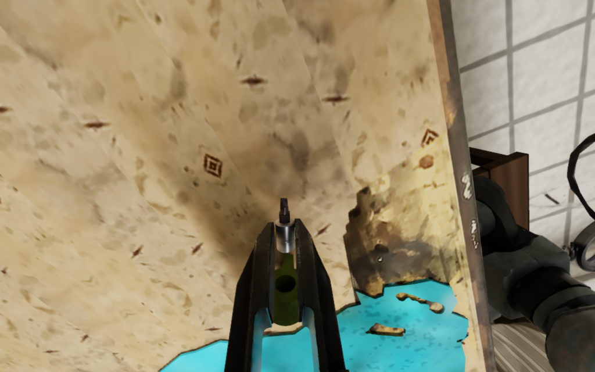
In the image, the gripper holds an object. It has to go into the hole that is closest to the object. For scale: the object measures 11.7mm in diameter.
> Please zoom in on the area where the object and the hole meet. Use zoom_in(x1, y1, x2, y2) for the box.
zoom_in(210, 130, 380, 300)
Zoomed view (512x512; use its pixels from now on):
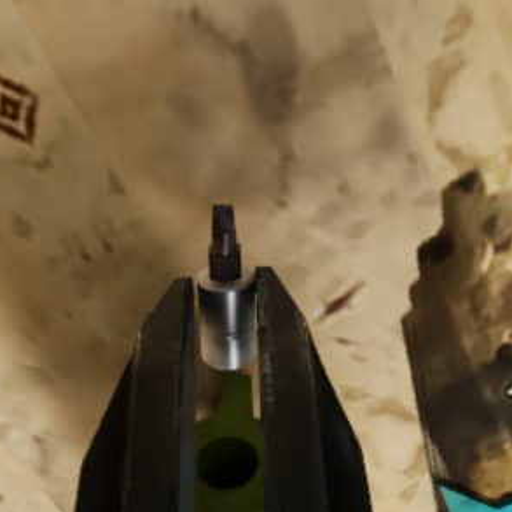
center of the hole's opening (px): [227, 461]
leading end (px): [229, 353]
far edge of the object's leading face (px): [228, 337]
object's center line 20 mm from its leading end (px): [225, 272]
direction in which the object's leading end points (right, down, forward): [0.02, 0.93, 0.35]
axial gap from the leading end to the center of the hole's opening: 33.9 mm
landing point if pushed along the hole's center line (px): [235, 471]
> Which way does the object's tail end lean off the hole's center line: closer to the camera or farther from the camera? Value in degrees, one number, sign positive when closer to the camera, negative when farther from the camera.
-1
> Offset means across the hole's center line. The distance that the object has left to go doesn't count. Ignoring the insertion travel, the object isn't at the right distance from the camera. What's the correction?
Move it farther from the camera.
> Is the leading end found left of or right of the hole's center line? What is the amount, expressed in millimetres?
1.7 mm right
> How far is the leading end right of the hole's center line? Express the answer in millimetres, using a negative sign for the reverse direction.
1.7
